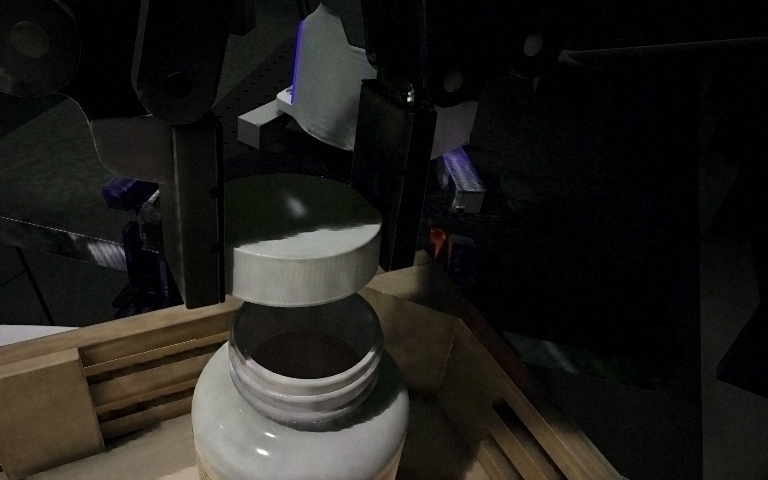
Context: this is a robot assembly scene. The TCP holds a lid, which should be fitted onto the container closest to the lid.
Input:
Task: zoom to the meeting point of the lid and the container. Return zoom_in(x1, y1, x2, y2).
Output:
zoom_in(130, 170, 430, 470)
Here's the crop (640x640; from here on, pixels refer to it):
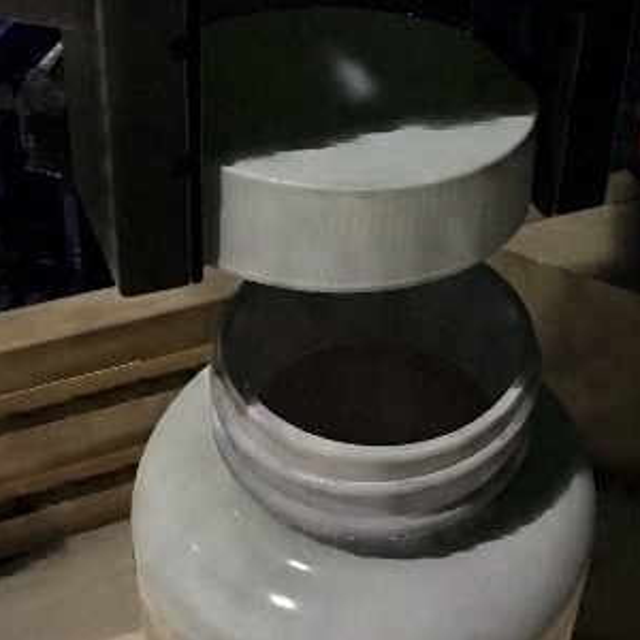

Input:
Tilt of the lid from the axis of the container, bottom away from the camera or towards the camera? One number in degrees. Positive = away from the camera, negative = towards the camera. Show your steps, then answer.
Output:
If it were straight, the lid would be seen about 51° from end-on
It's seen about 59° from end-on
Its back end leans 59 - 51 = 8° away from the camera, so its bottom points towards the camera
Answer: -8

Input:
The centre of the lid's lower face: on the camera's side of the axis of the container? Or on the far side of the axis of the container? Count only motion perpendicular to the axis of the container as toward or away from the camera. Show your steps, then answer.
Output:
Bottom at [340, 180], container at [378, 331]
Gap along the axis ≈ 17.6 mm
Pushed straight on, it lands at [336, 302]
Its miss has a component of 27.7 px away from the camera
Scale that way ≈ 6.36 px/mm
Offset = 27.7 / 6.36 = 4.4 mm
Answer: far side
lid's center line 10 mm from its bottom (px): [343, 95]
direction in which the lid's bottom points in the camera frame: [-0.11, 0.87, 0.49]
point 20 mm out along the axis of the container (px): [386, 190]
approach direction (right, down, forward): [-0.12, 0.80, 0.59]
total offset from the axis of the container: 6.4 mm
